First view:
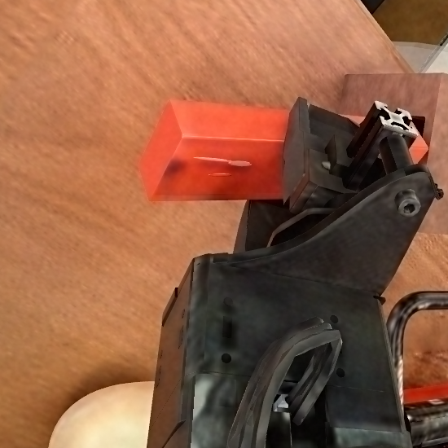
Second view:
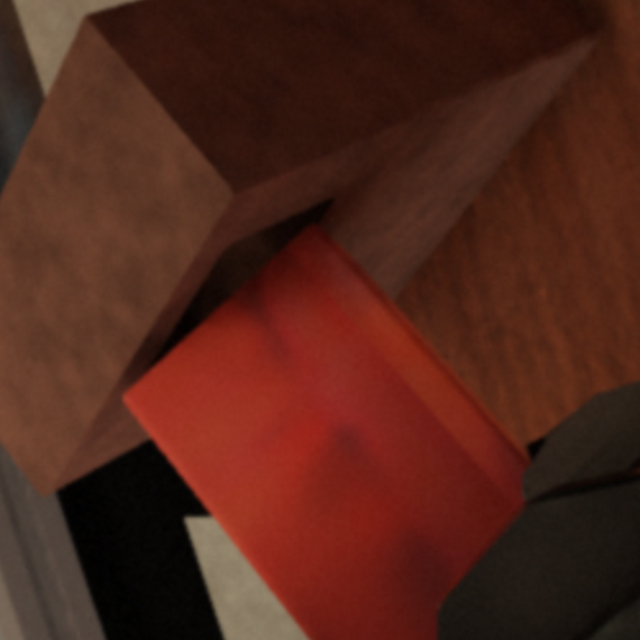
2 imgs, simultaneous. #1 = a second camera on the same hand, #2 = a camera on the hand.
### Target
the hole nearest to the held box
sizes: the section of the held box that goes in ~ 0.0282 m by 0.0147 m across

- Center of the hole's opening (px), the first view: (404, 155)
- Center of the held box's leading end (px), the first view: (401, 159)
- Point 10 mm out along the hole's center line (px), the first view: (383, 151)
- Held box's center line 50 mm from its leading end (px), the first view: (290, 154)
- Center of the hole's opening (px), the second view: (227, 304)
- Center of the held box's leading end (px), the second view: (235, 319)
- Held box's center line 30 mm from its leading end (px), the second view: (403, 532)
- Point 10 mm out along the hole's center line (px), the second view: (283, 372)
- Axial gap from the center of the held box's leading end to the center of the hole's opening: 2.6 mm
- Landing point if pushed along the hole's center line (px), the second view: (220, 301)
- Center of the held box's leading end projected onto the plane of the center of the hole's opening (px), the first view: (406, 160)
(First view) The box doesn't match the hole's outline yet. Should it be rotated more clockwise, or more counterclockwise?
It should be rotated more counterclockwise.
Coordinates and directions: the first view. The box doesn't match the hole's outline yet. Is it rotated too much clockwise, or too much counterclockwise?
It's rotated too much clockwise.
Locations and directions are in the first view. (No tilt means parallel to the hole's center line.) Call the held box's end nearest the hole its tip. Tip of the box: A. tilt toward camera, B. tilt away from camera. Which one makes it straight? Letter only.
A
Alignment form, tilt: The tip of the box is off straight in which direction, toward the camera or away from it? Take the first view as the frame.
The tip is off straight by 6° away from the camera.
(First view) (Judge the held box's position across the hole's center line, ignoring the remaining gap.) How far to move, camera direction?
2.1 mm away from the camera.
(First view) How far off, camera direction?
2.1 mm too close to the camera.
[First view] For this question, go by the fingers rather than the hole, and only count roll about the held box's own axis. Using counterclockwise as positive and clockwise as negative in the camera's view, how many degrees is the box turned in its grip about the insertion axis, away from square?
-6°
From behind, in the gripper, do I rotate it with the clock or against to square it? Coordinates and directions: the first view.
against
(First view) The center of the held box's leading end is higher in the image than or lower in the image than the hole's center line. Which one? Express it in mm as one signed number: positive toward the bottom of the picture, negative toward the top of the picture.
1.7
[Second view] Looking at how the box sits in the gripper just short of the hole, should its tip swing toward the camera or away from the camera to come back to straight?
Its tip should swing 8° toward the camera.
